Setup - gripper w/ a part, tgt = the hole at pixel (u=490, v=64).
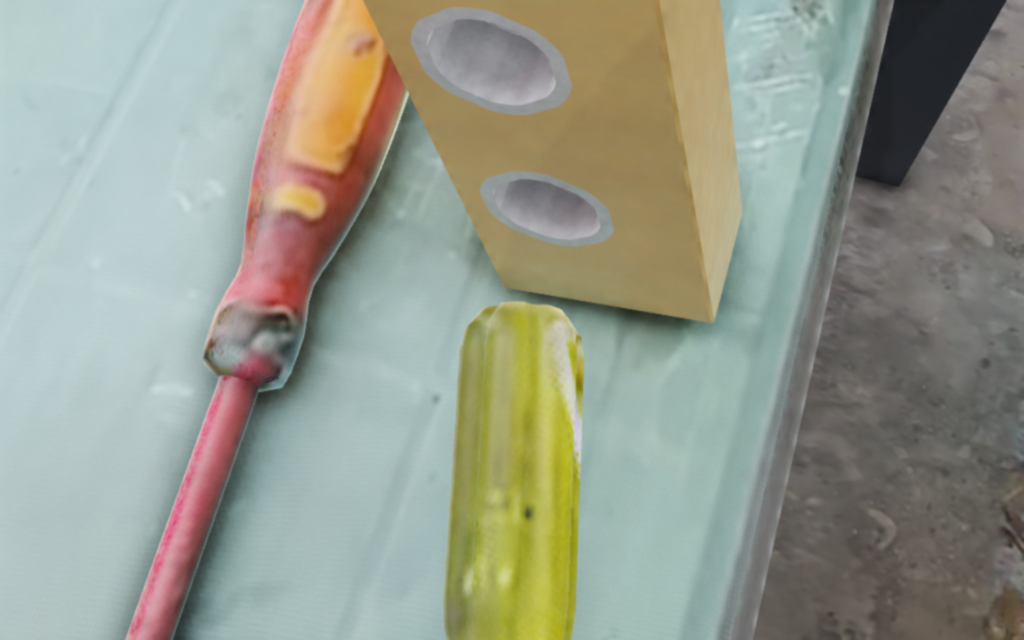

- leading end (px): (523, 314)
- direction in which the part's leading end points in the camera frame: [0.04, -0.96, 0.28]
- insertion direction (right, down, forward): [0.29, -0.88, 0.38]
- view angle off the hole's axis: 57°
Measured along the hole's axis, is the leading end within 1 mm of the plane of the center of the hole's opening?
no
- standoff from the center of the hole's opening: 37 mm
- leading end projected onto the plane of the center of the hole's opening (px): (587, 119)
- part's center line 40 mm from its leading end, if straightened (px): (442, 560)
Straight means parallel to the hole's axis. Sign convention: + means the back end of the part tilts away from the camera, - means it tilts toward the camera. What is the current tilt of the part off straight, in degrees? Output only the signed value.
+5
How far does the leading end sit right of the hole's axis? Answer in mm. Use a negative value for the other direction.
18
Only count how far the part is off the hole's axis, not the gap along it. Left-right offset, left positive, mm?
-18 mm
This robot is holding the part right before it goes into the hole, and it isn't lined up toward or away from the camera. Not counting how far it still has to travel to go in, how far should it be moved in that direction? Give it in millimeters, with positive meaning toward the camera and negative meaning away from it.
+6 mm
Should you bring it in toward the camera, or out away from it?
In toward the camera
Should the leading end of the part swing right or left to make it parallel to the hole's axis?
right
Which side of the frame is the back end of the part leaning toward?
Right
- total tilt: 16°
